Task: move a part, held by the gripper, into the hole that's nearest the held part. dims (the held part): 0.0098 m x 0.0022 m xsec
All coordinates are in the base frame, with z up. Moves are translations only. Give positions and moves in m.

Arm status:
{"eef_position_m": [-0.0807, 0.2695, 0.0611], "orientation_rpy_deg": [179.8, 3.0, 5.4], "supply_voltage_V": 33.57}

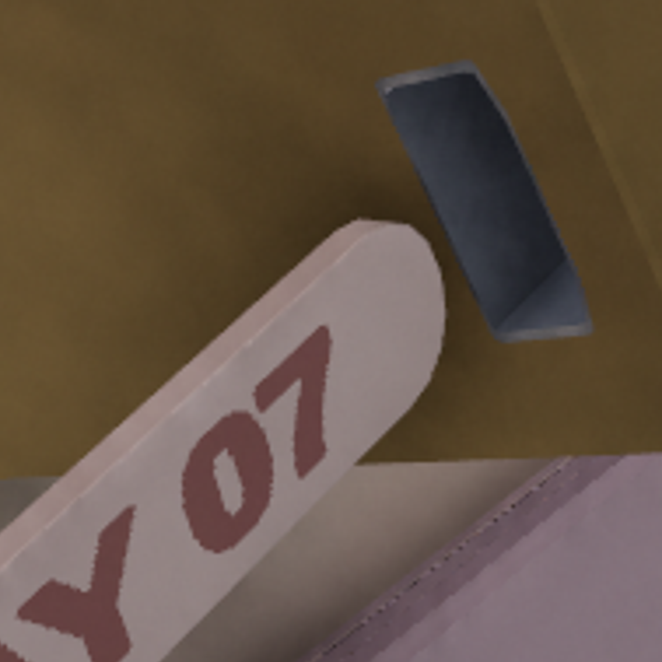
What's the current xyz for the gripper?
[-0.0807, 0.2695, 0.0611]
